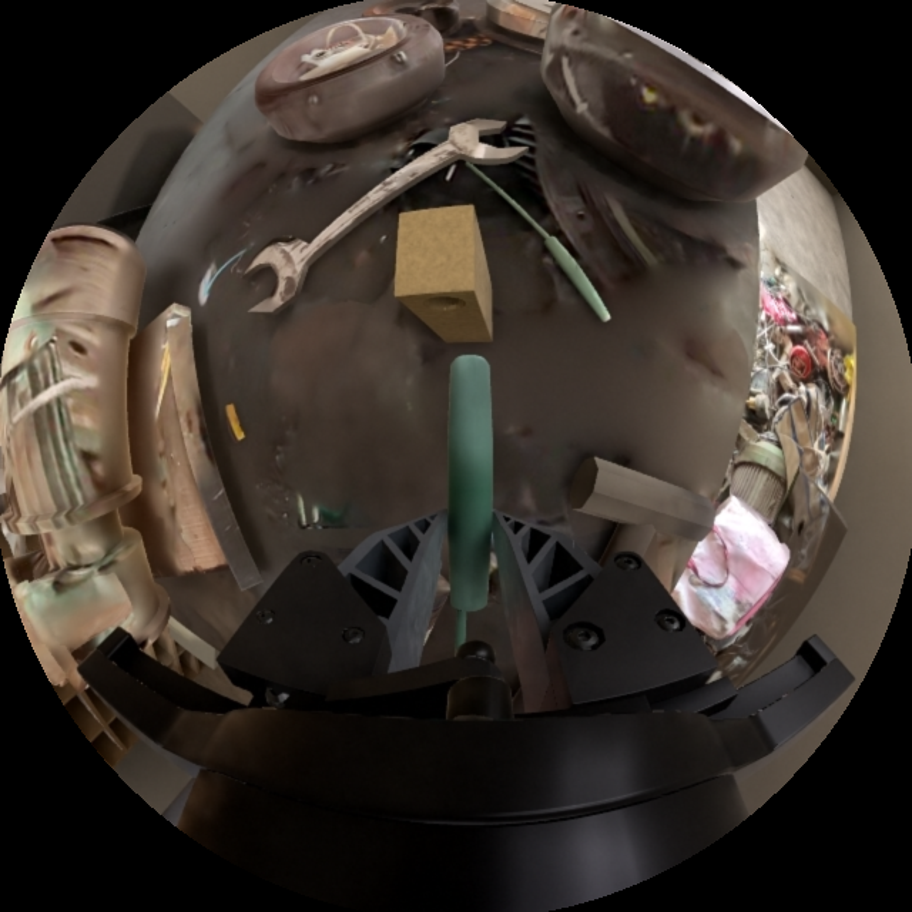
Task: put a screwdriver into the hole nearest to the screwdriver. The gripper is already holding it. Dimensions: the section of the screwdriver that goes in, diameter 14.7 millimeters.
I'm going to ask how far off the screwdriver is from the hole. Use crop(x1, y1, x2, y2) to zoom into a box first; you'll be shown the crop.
crop(300, 190, 610, 500)
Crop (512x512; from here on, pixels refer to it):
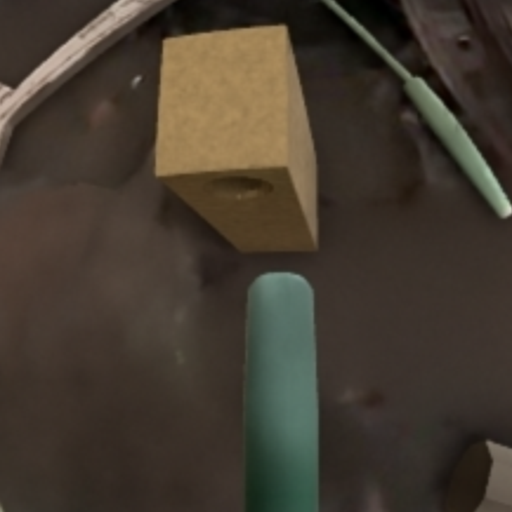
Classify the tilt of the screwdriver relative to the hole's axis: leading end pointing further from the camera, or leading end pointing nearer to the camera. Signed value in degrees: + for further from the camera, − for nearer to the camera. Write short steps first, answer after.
If it were straight, the screwdriver would be seen about 81° from end-on
It's seen about 73° from end-on
Its tail end leans 81 - 73 = 8° nearer to the camera, so its leading end points further from the camera
Final answer: 8
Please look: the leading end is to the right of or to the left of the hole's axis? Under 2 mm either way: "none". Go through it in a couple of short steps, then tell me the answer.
Leading end at [280, 275], hole at [237, 188]
Gap along the axis ≈ 22.0 mm
Pushed straight in, it lands at [280, 181]
Its miss has a component of 42.7 px to the right
Scale that way ≈ 4.41 px/mm
Offset = 42.7 / 4.41 = 9.7 mm
Final answer: Right
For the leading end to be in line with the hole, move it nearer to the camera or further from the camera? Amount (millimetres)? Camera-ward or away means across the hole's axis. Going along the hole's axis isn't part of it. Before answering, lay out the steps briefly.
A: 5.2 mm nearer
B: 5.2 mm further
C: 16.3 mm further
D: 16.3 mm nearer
Leading end at [280, 275], hole at [237, 188]
Gap along the axis ≈ 22.0 mm
Pushed straight in, it lands at [280, 181]
Its miss has a component of 7.0 px nearer to the camera
Scale that way ≈ 1.35 px/mm
Offset = 7.0 / 1.35 = 5.2 mm
Final answer: B
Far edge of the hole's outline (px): [238, 198]
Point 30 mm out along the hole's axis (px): [236, 312]
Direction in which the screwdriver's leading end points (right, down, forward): [0.01, -1.00, -0.02]
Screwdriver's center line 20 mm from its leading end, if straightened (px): [279, 365]
